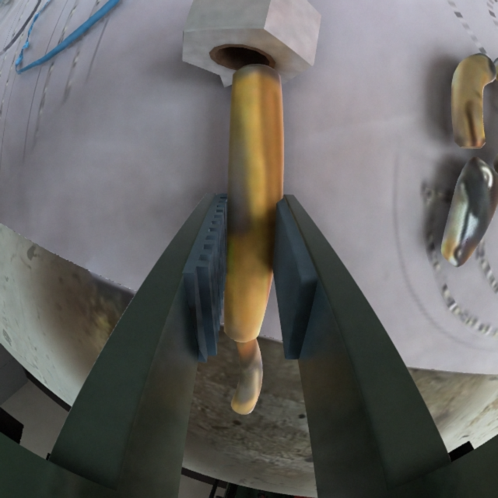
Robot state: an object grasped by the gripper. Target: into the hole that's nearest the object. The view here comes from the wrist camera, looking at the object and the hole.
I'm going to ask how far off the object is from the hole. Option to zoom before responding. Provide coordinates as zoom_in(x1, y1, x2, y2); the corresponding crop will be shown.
zoom_in(130, 0, 400, 270)
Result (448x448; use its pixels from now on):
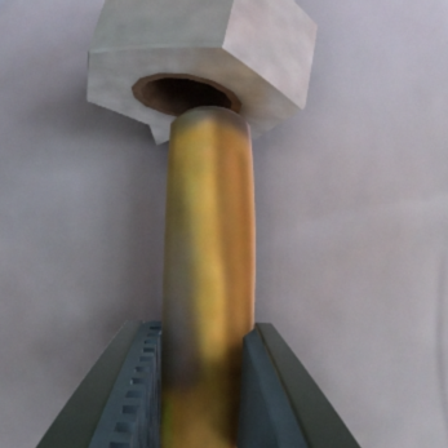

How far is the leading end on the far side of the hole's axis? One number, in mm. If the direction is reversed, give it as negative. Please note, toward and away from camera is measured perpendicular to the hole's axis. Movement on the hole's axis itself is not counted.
4

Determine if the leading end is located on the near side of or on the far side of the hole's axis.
far side

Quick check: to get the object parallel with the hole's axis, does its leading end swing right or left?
right

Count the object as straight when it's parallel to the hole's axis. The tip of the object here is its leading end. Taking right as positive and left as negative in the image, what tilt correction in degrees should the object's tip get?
7°

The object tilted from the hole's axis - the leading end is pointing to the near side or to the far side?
far side

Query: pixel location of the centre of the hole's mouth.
[186, 98]

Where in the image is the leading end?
[211, 116]

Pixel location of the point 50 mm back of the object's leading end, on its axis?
[198, 356]

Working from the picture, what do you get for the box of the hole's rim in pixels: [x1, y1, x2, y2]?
[141, 77, 231, 116]

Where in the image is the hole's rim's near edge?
[189, 78]

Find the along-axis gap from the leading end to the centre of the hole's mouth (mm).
1 mm

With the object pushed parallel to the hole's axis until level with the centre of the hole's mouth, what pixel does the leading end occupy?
[212, 112]

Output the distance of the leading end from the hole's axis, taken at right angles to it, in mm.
7 mm
